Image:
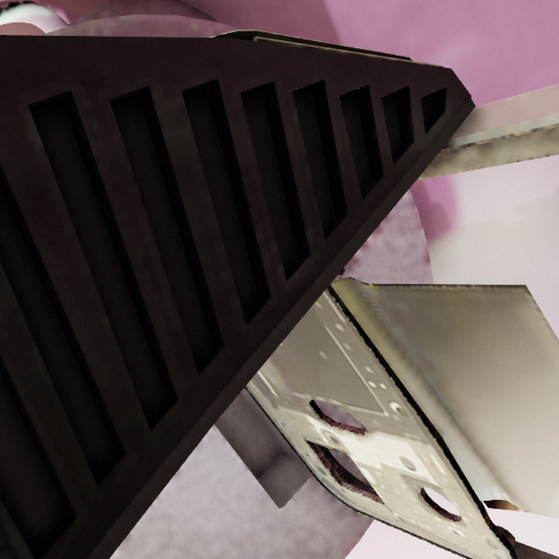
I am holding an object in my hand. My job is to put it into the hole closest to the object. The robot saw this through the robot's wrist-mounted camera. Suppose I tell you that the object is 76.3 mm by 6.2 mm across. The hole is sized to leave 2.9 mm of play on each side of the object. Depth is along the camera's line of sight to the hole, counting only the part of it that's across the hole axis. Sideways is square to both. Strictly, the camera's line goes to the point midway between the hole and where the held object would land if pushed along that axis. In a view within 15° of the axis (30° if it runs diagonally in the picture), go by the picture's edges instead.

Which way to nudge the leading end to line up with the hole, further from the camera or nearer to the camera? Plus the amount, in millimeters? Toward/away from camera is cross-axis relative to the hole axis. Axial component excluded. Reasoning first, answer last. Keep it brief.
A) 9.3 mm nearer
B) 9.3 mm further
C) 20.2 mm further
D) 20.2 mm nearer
Leading end at (242, 362), hole at (195, 350)
Gap along the axis ≈ 2.7 mm
Pushed straight in, it lands at (235, 360)
Its miss has a component of 40.7 px further from the camera
Scale that way ≈ 4.37 px/mm
Offset = 40.7 / 4.37 = 9.3 mm
So: A
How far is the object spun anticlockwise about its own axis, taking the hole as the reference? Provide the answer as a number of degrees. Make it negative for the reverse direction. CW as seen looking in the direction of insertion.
1
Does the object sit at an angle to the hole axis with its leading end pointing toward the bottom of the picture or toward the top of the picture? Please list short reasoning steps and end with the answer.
Leading end at (242, 362)
50 mm back along its center line: (423, 396)
If it were straight, that would be at (419, 429)
The difference has a component of 32.5 px toward the top of the picture
At about 7.31 px/mm, that's 32.5 / 7.31 = 4.4 mm
Its back end leans asin(4.4 / 50) = 5° that way, so its leading end points toward the bottom of the picture
So: down
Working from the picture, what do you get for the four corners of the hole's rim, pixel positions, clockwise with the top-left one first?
(41, 199), (94, 159), (317, 469), (280, 510)
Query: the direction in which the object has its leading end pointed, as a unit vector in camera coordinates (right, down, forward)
[-0.50, 0.03, 0.87]
